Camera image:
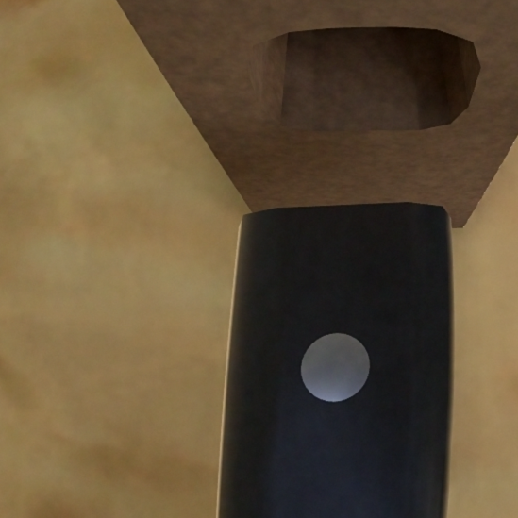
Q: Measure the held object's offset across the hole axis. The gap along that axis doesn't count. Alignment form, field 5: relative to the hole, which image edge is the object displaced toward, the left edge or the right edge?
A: Left edge
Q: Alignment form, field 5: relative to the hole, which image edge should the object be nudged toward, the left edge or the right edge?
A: Right edge
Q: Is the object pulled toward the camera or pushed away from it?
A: pushed
